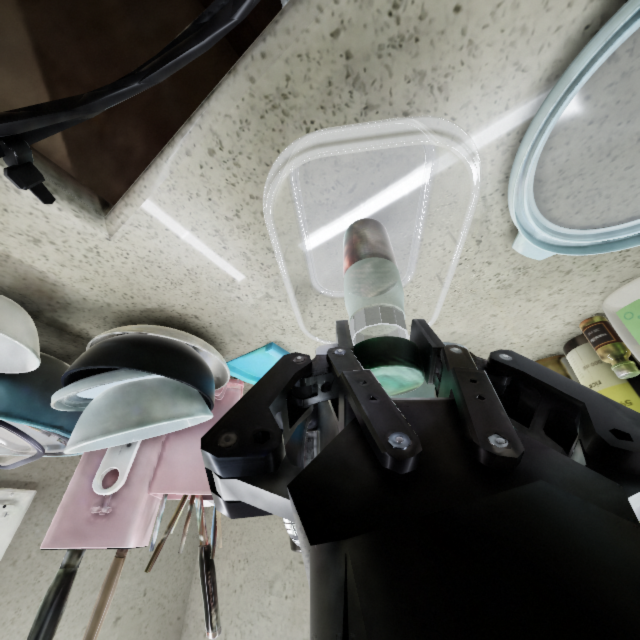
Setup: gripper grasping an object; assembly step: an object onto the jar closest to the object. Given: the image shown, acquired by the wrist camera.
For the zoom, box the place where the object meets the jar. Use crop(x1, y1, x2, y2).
crop(310, 260, 440, 390)
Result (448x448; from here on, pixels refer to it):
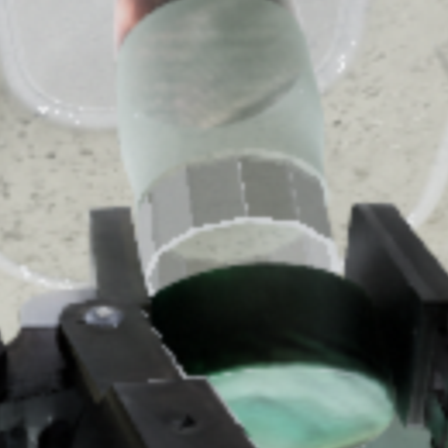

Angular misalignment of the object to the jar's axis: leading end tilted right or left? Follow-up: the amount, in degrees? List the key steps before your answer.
Leading end at (248, 328)
10 mm back along its center line: (256, 382)
If it were straight, that would be at (257, 382)
The difference has a component of 0.1 px left
At about 6.31 px/mm, that's 0.1 / 6.31 = 0.0 mm
Its rear end leans asin(0.0 / 10) = 0° that way
Final answer: 0°

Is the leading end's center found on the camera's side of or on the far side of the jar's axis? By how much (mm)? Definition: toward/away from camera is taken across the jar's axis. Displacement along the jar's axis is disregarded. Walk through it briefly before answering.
Leading end at (248, 328), jar at (240, 274)
Gap along the axis ≈ 16.2 mm
Pushed straight on, it lands at (237, 249)
Its miss has a component of 25.6 px towards the camera
Scale that way ≈ 3.01 px/mm
Offset = 25.6 / 3.01 = 8.5 mm
Final answer: 8.5 mm to the camera's side

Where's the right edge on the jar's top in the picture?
(340, 261)

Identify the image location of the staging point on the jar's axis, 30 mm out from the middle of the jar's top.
(262, 426)

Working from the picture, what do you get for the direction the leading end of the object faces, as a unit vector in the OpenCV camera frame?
[0.01, -0.80, 0.60]

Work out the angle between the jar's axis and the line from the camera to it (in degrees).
58

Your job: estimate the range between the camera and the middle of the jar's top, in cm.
18.2 cm

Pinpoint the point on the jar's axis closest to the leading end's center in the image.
(251, 352)
